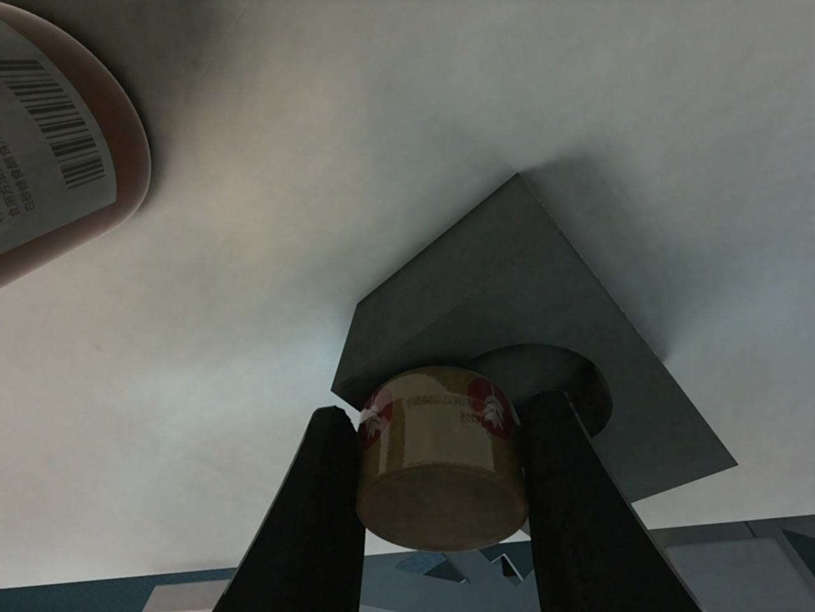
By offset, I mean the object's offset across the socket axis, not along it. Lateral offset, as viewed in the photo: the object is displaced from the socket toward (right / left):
Left
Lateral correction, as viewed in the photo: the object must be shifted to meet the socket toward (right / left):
Right
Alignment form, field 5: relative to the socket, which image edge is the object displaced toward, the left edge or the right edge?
Left edge
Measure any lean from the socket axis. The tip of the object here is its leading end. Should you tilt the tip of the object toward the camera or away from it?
away
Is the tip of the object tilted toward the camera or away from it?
toward
